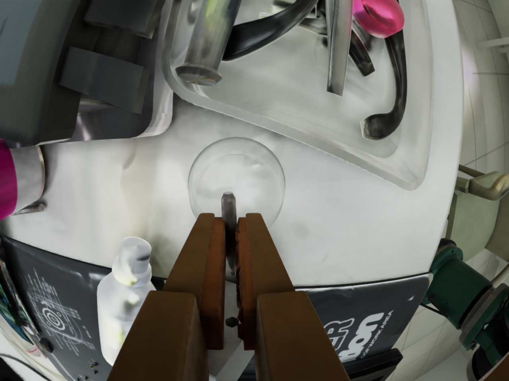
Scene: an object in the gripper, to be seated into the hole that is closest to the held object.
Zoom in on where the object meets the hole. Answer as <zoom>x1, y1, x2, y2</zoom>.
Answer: <zoom>130, 160, 350, 380</zoom>
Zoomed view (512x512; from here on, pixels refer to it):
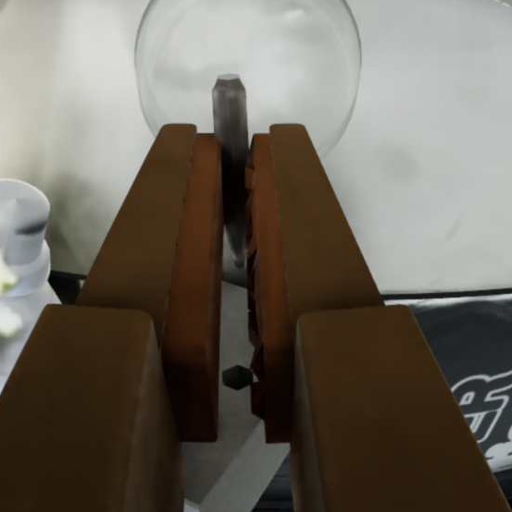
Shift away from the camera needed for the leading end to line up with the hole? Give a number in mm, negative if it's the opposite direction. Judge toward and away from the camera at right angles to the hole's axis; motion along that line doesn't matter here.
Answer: 0
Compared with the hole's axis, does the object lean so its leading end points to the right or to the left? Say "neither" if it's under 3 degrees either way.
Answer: neither
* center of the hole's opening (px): x=237, y=377
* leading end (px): x=239, y=265
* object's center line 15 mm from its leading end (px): x=233, y=165
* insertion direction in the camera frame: [0.00, 0.96, 0.27]
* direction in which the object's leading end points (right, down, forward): [0.01, 0.96, 0.26]
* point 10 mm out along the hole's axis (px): x=233, y=334
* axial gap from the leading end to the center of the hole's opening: 23 mm
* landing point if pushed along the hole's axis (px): x=247, y=376
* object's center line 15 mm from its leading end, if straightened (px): x=234, y=166
